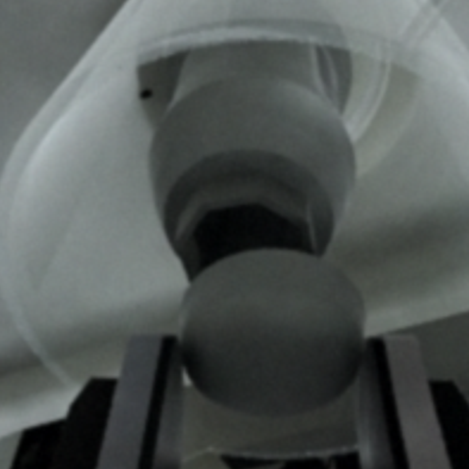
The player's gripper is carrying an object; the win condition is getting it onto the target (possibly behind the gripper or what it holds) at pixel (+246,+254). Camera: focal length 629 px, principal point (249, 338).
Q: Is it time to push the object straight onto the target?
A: No. Shift the object 4.6 mm to the left and 5.1 mm nearer to the camera. Then slide it straight on.
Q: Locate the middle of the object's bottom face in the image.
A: (271, 323)
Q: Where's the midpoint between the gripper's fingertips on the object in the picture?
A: (270, 365)
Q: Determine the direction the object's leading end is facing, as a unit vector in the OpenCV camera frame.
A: [0.03, -0.71, 0.71]
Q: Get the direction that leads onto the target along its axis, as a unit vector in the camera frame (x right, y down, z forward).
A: [0.04, -0.72, 0.69]
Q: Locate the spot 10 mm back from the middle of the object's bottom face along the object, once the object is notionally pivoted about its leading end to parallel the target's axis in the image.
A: (271, 370)
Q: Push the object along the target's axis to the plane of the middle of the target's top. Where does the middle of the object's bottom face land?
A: (272, 279)
